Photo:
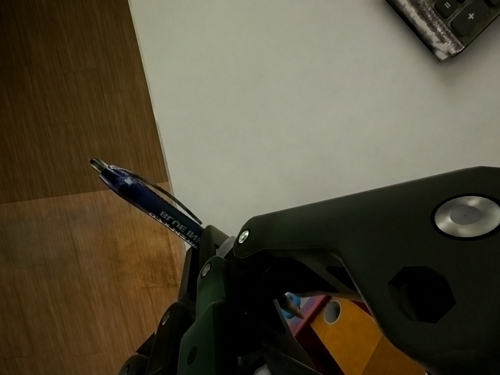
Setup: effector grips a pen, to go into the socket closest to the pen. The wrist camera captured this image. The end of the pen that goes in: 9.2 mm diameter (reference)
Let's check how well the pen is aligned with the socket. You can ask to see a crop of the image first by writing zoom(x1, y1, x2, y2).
zoom(250, 255, 370, 375)
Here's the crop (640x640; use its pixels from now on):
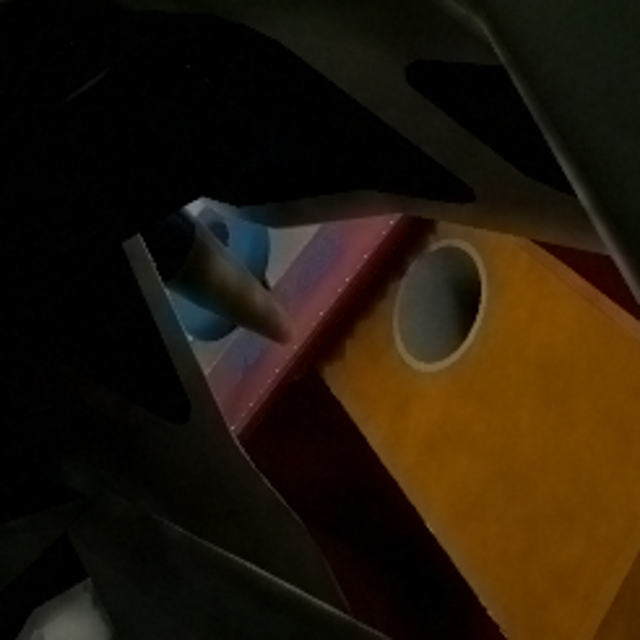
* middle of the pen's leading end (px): [289, 334]
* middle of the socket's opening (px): [438, 302]
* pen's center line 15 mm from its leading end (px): [193, 262]
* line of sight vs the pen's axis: 50.3 deg
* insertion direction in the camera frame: [0.81, 0.58, 0.06]
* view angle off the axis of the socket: 53.6 deg
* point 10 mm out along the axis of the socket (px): [372, 257]
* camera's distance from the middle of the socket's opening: 16.3 cm
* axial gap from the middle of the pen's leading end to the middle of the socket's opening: 17 mm
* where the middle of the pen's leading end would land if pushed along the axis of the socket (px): [408, 414]
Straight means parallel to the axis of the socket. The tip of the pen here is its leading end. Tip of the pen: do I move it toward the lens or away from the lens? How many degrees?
Toward the lens, 7.8°
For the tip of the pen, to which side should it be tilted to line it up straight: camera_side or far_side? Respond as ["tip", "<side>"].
["tip", "camera_side"]
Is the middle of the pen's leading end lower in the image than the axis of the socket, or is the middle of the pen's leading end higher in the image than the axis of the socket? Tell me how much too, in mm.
lower, 12 mm
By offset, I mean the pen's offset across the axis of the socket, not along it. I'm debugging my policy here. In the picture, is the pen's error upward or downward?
Downward
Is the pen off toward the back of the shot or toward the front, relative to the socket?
Toward the front
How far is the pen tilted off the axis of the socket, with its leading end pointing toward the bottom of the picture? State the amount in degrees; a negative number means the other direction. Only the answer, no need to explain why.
+2.9
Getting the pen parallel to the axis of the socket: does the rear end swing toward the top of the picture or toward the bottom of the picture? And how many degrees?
down, 2.9 deg
